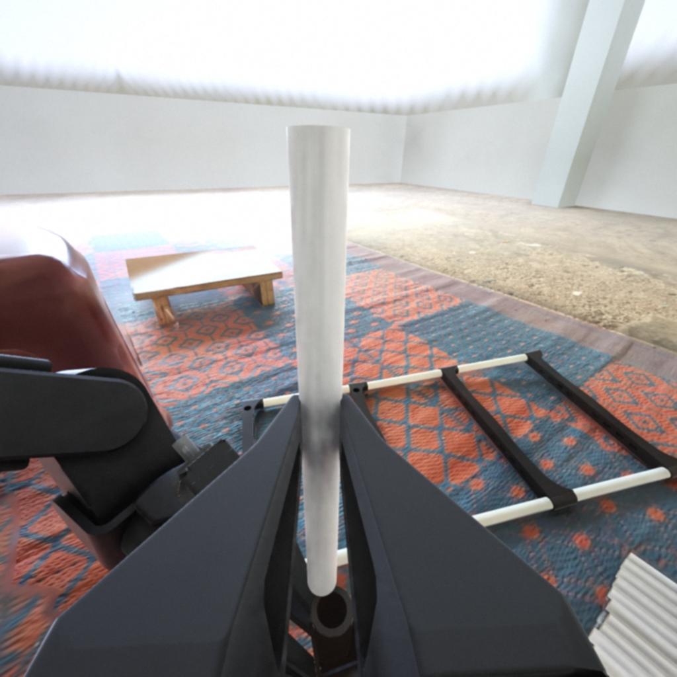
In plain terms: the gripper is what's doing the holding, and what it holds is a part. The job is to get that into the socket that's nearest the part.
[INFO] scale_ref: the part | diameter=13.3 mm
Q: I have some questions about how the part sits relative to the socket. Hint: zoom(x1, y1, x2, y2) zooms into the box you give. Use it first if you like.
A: zoom(210, 490, 390, 670)
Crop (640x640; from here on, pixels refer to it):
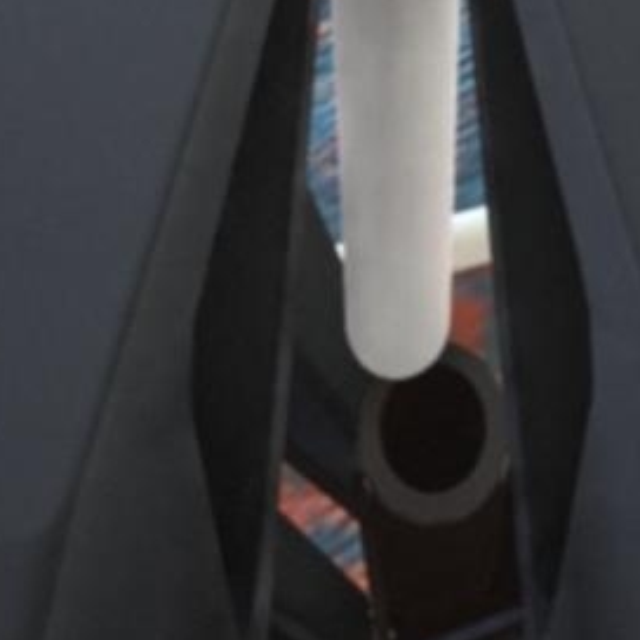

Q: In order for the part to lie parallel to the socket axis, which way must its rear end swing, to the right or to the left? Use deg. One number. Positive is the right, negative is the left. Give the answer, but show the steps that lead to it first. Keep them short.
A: Lower end at (398, 318)
50 mm back along its center line: (396, 74)
If it were straight, that would be at (393, 87)
The difference has a component of 2.7 px to the right
At about 9.15 px/mm, that's 2.7 / 9.15 = 0.3 mm
Its rear end leans asin(0.3 / 50) = 0° that way
Final answer: 0

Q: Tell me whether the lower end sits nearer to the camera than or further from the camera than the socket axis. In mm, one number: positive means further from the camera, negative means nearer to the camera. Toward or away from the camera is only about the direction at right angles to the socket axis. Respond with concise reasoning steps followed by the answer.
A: Lower end at (398, 318), socket at (432, 425)
Gap along the axis ≈ 6.4 mm
Pushed straight in, it lands at (398, 343)
Its miss has a component of 84.1 px further from the camera
Scale that way ≈ 9.12 px/mm
Offset = 84.1 / 9.12 = 9.2 mm
Final answer: +9.2

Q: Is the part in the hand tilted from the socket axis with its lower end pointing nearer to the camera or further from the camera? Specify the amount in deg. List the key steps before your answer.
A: If it were straight, the part would be seen about 24° from end-on
It's seen about 26° from end-on
Its rear end leans 26 - 24 = 2° further from the camera, so its lower end points nearer to the camera
Final answer: Nearer, 2°
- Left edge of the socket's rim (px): (378, 428)
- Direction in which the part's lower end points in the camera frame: [-0.02, 0.88, 0.47]
